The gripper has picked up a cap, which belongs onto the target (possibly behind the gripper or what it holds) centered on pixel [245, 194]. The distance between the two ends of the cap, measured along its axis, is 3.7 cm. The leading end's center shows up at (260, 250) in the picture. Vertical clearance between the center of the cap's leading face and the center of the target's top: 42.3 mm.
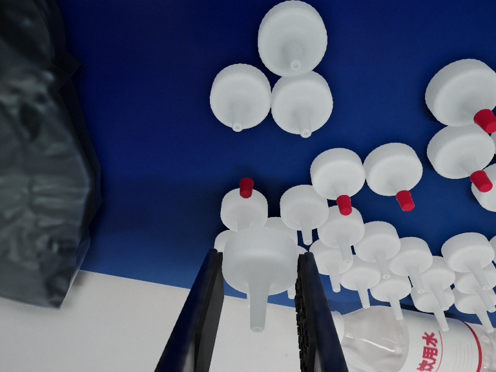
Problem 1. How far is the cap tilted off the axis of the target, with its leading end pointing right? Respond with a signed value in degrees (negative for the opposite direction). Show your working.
Leading end at (260, 250)
30 mm back along its center line: (258, 311)
If it were straight, that would be at (260, 311)
The difference has a component of 2.0 px left
At about 2.57 px/mm, that's 2.0 / 2.57 = 0.8 mm
Its tail end leans asin(0.8 / 30) = 2° that way, so its leading end points right
Final answer: 2

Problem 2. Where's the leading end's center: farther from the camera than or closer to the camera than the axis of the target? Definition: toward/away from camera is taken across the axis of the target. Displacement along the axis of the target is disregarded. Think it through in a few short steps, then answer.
Leading end at (260, 250), target at (245, 194)
Gap along the axis ≈ 42.3 mm
Pushed straight on, it lands at (261, 189)
Its miss has a component of 5.9 px closer to the camera
Scale that way ≈ 1.36 px/mm
Offset = 5.9 / 1.36 = 4.3 mm
Final answer: Closer

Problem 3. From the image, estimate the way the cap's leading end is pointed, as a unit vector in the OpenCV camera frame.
[0.06, -0.65, 0.76]

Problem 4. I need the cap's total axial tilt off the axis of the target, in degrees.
2°
